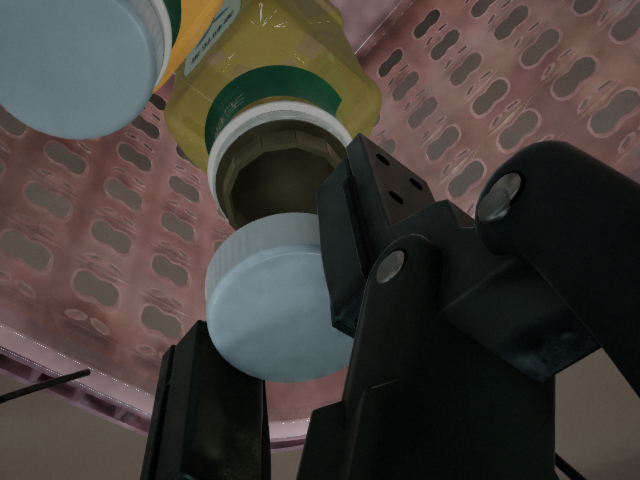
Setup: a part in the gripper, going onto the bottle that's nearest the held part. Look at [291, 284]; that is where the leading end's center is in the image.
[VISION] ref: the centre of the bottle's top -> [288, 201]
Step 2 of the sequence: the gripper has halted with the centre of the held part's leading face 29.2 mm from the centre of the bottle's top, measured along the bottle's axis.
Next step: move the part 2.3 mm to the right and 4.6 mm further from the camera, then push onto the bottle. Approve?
No. That move goes the wrong way. Move the part 2.3 mm to the right and 4.6 mm nearer to the camera. Then slide it straight on.
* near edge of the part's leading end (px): [280, 212]
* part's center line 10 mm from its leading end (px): [295, 312]
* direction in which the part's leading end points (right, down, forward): [-0.11, -0.55, 0.83]
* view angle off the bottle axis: 31 deg
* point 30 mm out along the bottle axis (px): [299, 269]
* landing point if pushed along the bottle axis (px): [282, 217]
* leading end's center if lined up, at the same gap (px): [299, 267]
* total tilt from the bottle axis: 0 deg
